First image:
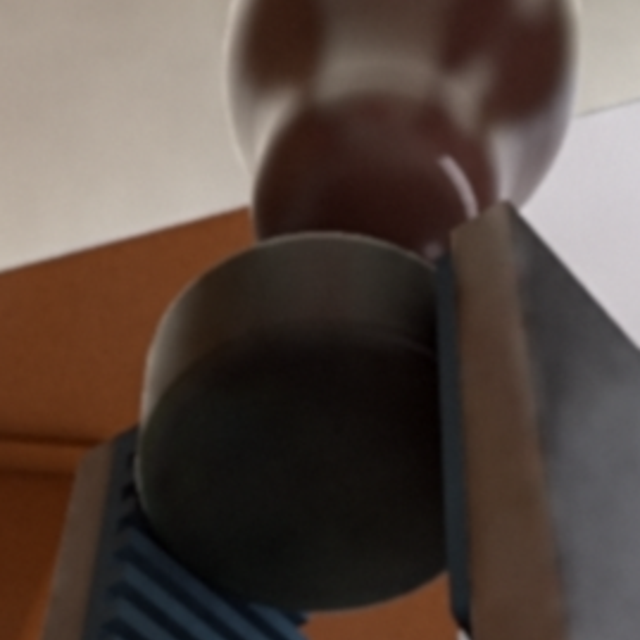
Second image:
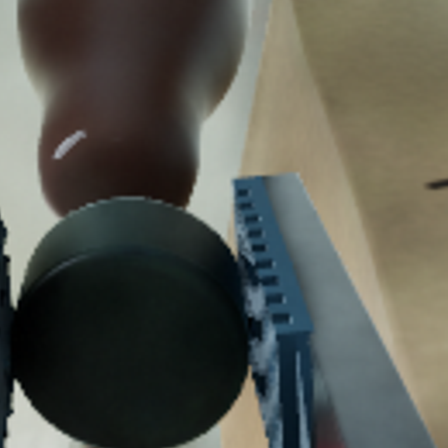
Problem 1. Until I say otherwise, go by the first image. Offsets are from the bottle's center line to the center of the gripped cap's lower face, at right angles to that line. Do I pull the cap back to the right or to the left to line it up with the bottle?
right
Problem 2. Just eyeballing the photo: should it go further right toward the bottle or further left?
It should go further right.
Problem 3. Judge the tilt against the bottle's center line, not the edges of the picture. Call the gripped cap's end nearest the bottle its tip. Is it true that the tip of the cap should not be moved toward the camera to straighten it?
Yes
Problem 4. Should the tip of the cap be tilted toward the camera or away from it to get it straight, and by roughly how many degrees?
Away from the camera, 8.0°
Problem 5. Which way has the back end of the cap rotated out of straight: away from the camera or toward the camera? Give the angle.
Away from the camera, 8.0°
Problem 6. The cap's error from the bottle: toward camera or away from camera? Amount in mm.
Away from camera, 4.1 mm.
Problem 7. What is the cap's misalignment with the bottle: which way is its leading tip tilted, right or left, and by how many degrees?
Left, 8.2 degrees
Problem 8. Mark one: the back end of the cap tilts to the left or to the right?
right
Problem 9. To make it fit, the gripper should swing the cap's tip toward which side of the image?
Right
